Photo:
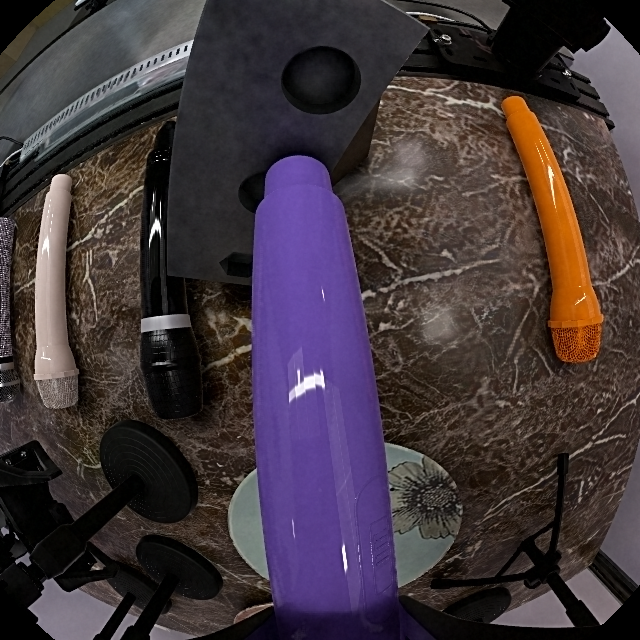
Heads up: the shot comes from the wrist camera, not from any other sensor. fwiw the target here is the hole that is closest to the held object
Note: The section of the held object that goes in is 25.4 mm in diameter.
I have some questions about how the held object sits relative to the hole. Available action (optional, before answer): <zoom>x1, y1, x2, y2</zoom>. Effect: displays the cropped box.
<zoom>130, 110, 450, 430</zoom>
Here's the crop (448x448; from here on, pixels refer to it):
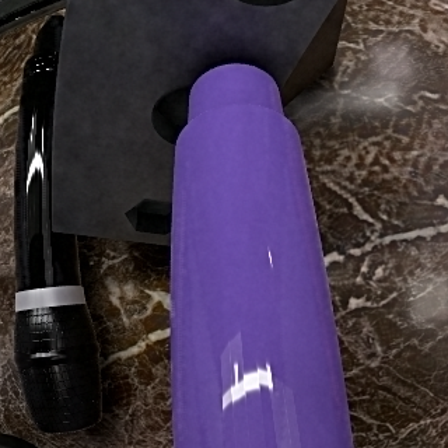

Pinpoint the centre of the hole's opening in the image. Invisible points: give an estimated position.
(193, 117)

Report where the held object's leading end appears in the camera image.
(234, 96)

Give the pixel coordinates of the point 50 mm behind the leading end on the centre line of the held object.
(246, 251)

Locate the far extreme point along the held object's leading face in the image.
(233, 127)

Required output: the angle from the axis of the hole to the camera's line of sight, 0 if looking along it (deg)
39°

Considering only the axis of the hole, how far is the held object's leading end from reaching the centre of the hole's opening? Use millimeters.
4.0 mm

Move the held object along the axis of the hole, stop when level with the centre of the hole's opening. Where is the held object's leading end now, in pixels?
(233, 88)

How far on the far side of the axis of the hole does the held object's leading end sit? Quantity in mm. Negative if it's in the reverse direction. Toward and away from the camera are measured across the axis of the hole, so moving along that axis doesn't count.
-10.6

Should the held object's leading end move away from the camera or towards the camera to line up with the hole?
away

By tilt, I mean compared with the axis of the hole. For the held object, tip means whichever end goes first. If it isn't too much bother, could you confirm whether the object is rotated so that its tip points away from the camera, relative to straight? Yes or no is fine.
No
